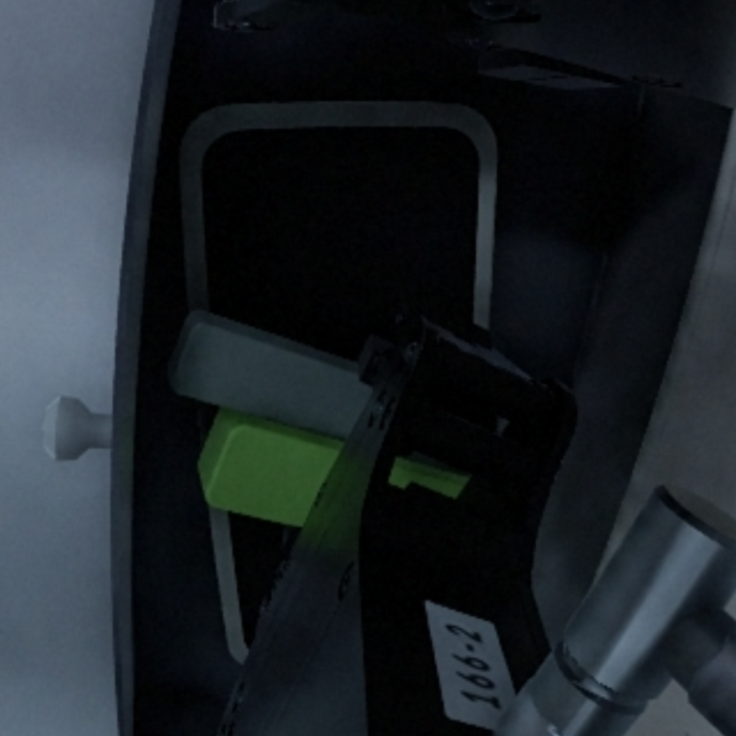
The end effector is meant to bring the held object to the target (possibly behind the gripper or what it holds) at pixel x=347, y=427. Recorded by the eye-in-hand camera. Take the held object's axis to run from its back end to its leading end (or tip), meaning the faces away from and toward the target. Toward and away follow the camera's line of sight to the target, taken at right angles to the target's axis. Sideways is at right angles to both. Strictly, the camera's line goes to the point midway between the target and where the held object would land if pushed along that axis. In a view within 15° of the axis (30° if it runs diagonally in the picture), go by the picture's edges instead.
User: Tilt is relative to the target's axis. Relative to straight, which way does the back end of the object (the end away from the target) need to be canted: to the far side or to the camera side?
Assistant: Camera side

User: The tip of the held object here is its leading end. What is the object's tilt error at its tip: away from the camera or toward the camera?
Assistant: The tip is off by 5° toward the camera.

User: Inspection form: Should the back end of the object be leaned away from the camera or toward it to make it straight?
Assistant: The back end should be leaned 5° toward the camera.

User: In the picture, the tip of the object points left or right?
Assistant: left
